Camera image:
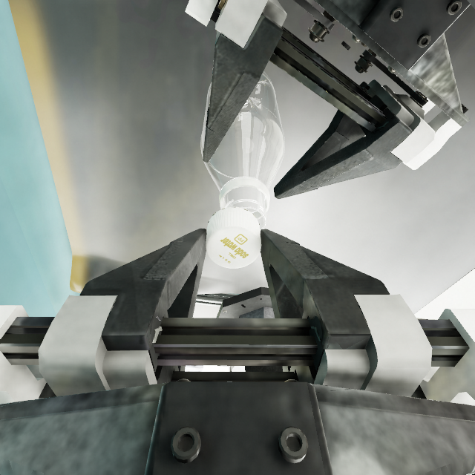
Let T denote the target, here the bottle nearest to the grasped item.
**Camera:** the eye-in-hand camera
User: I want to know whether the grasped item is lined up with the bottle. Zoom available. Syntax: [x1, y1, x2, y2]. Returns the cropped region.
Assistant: [180, 150, 300, 270]
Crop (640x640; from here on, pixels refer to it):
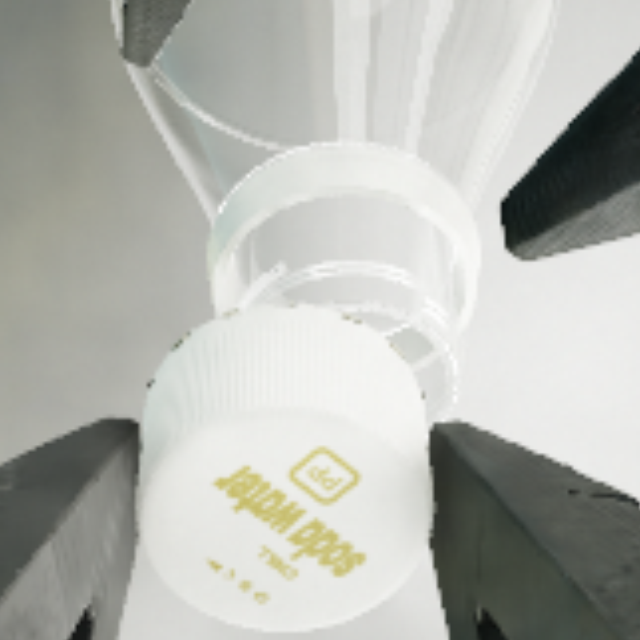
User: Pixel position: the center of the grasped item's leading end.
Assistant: (284, 421)
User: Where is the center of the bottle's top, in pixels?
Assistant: (347, 387)
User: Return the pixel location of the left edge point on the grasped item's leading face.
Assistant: (142, 424)
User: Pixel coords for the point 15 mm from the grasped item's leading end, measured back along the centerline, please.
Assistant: (284, 506)
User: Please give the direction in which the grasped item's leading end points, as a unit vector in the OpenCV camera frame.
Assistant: [-0.01, -0.60, 0.80]
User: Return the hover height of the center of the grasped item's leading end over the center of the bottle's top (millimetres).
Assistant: 2.6 mm
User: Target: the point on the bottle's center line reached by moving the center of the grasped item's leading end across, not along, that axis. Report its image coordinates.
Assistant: (347, 403)
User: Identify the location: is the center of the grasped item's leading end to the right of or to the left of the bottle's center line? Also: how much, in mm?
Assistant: Left, 6.8 mm
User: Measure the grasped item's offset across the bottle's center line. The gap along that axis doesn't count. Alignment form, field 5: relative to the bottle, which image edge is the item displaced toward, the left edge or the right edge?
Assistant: Left edge
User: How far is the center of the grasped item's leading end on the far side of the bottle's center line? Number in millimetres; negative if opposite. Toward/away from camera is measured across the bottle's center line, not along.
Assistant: +2.6
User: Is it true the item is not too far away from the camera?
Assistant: No
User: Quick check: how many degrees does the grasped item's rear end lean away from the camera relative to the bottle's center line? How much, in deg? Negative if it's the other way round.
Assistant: -10
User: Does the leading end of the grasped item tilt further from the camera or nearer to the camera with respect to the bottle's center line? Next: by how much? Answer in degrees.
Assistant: Further, 10 degrees
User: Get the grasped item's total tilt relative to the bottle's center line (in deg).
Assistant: 10 degrees
